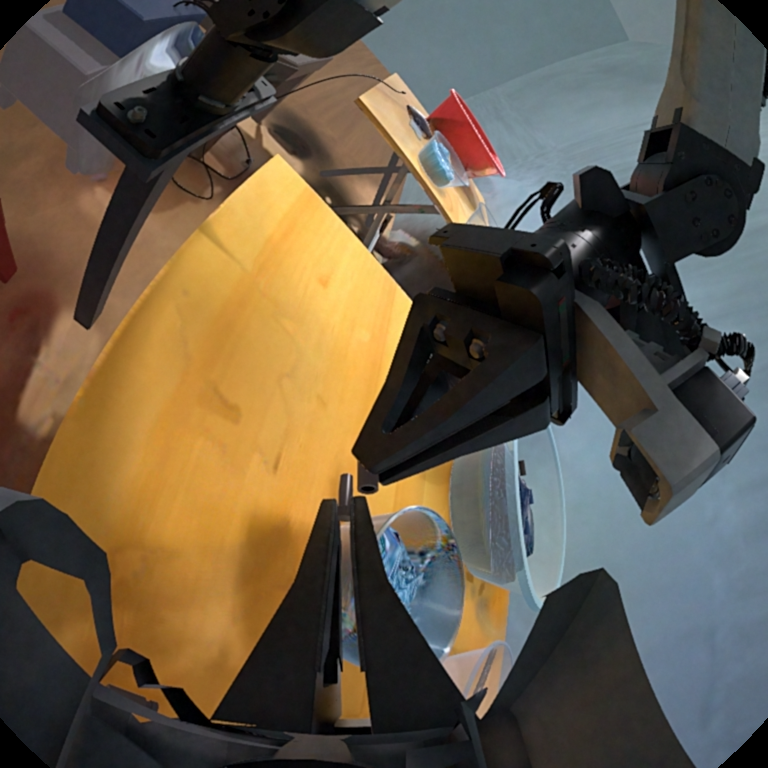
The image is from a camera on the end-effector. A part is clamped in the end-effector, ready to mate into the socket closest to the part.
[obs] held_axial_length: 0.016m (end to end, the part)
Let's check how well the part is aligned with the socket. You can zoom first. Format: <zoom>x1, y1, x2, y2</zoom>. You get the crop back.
<zoom>270, 410, 400, 540</zoom>
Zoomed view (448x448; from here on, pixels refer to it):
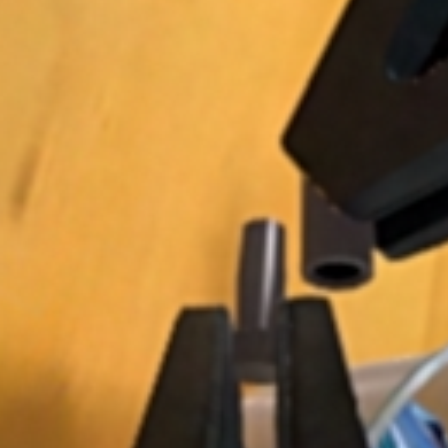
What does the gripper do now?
Tilt the part's rear end 4° towards the camera, pivoting on its leading end. Shift the part 0.80 cm right and 1.50 cm away from the camera. Then guide it straight in.
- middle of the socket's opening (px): (337, 274)
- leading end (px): (264, 228)
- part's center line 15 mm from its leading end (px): (257, 365)
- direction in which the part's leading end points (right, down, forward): [-0.01, -0.74, 0.67]
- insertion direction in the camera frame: [-0.02, -0.69, 0.72]
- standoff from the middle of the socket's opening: 0.32 cm
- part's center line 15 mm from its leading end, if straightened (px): (257, 360)
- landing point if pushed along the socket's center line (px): (265, 202)
